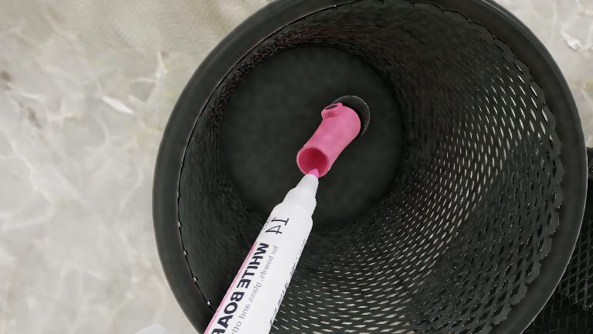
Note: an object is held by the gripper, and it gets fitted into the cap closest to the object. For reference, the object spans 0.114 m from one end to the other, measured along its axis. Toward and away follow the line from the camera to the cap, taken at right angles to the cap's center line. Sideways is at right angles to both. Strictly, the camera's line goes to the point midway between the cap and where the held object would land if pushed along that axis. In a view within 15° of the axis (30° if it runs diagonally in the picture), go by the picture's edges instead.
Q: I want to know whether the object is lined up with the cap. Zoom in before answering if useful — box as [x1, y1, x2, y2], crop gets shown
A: [240, 120, 350, 230]
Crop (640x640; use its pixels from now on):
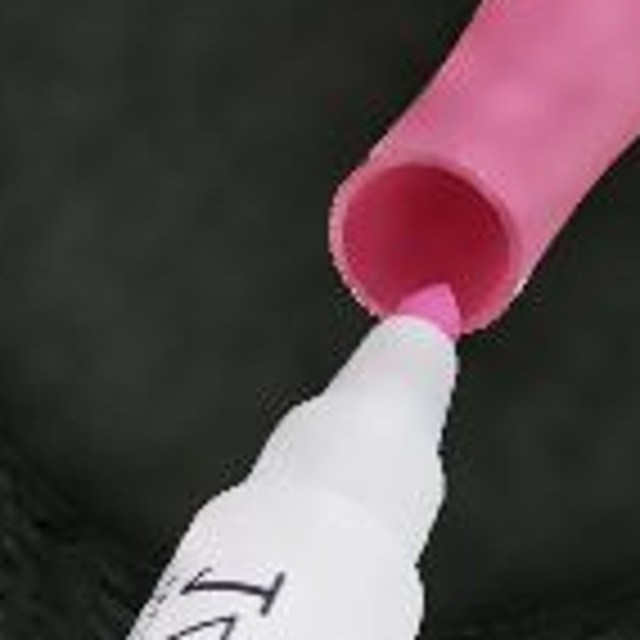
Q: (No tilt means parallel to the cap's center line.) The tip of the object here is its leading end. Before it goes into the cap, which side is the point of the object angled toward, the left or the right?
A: It's angled toward the left.
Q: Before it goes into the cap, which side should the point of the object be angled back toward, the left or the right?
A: It should be angled back toward the right.
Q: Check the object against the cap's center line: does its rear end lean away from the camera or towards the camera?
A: Away
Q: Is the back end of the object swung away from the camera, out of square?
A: Yes
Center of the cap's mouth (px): (425, 245)
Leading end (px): (443, 289)
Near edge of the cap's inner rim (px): (471, 182)
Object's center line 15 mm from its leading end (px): (362, 458)
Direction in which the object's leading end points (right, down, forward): [0.29, -0.52, 0.81]
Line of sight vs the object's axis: 35 degrees
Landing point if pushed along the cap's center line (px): (460, 266)
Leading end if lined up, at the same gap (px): (407, 268)
